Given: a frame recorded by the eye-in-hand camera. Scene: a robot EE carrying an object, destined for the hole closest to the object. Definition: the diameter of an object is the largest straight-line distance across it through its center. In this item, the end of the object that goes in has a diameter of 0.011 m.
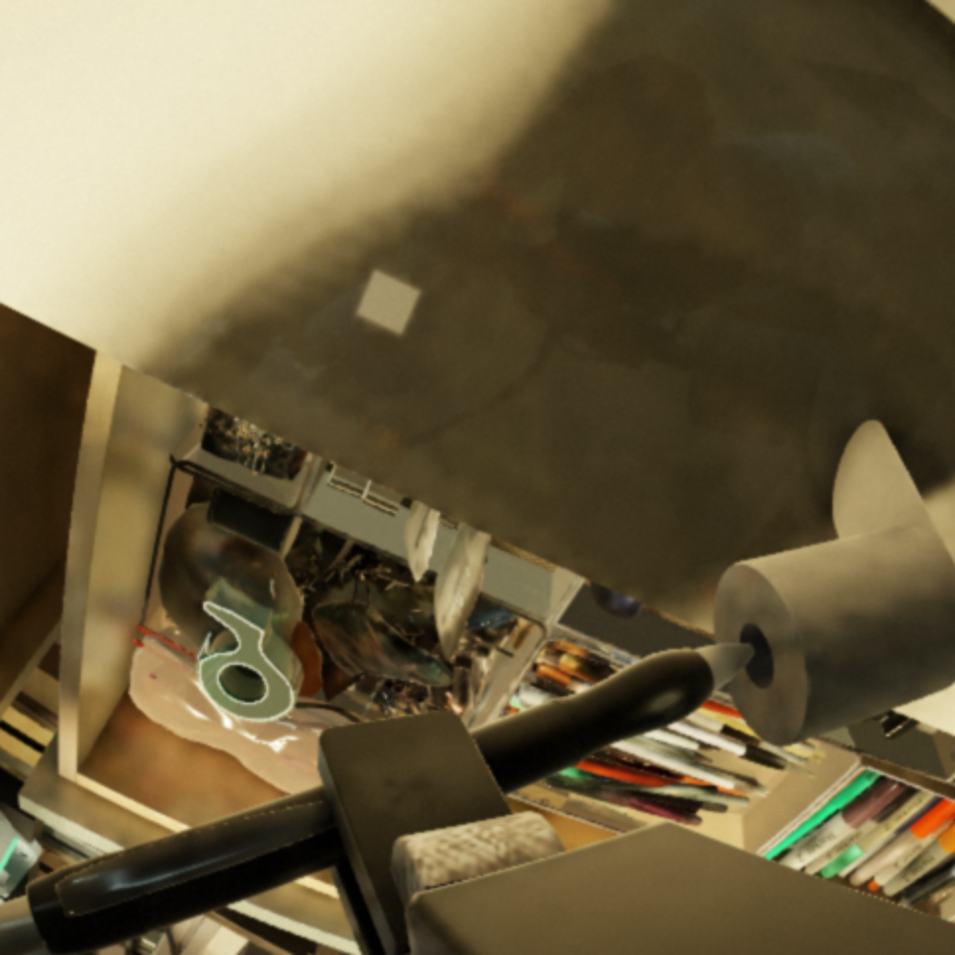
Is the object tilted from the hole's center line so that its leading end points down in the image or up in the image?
up
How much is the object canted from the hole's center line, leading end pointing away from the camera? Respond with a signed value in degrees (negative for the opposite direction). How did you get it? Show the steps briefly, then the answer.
If it were straight, the object would be seen about 64° from end-on
It's seen about 45° from end-on
Its rear end leans 64 - 45 = 19° towards the camera, so its leading end points away from the camera
=> 19
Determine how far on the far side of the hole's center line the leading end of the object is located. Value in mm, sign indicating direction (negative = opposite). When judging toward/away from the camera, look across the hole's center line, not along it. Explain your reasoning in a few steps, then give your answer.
Leading end at (750, 649), hole at (756, 656)
Gap along the axis ≈ 0.6 mm
Pushed straight in, it lands at (753, 648)
Its miss has a component of 0.9 px away from the camera
Scale that way ≈ 2.19 px/mm
Offset = 0.9 / 2.19 = 0.4 mm
=> 0.4
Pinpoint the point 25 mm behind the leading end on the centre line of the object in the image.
(661, 689)
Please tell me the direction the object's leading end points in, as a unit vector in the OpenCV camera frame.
[0.76, -0.18, 0.63]
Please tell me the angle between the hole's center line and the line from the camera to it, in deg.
64
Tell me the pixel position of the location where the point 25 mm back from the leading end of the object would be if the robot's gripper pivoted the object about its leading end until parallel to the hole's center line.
(635, 680)
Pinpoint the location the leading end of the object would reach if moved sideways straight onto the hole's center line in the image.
(753, 657)
